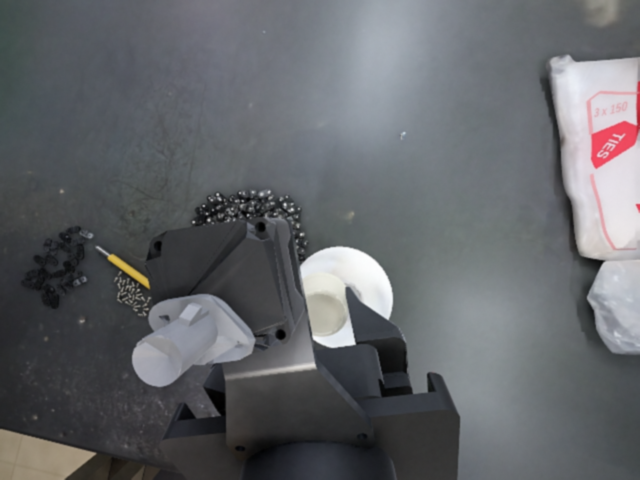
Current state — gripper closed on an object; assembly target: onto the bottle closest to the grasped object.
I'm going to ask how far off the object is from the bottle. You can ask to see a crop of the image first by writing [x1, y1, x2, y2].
[220, 230, 390, 400]
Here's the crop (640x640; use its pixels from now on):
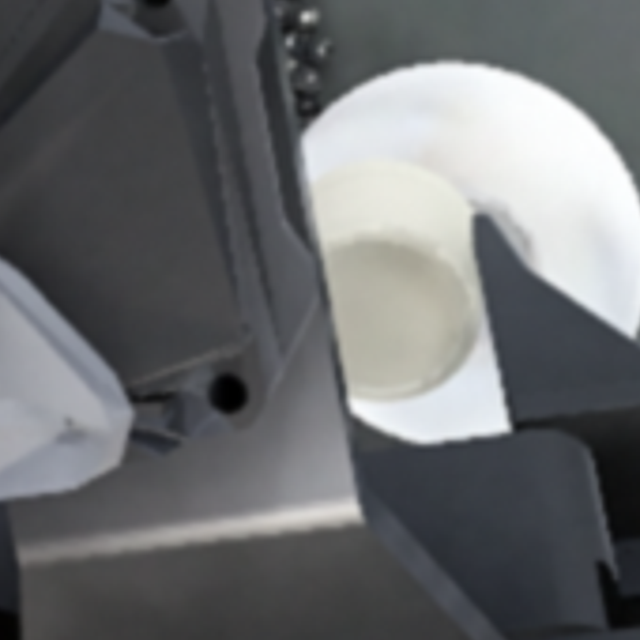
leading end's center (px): (383, 249)
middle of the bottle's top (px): (466, 270)
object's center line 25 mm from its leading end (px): (376, 318)
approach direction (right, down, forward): [0.04, 0.09, 0.99]
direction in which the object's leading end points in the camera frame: [0.05, -0.29, 0.95]
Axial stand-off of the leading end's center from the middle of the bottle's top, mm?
Unclear when looking along the axis: probably 0 to 21 mm. A side view would help.
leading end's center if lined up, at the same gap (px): (468, 277)
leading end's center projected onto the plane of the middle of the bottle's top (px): (384, 244)
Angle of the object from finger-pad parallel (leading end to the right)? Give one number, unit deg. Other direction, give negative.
0
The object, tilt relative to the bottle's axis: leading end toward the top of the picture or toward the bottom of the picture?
up
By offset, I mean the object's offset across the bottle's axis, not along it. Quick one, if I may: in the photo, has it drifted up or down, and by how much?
Up, 5.4 mm
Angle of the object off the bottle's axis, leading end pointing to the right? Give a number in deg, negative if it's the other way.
1
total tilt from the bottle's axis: 22°
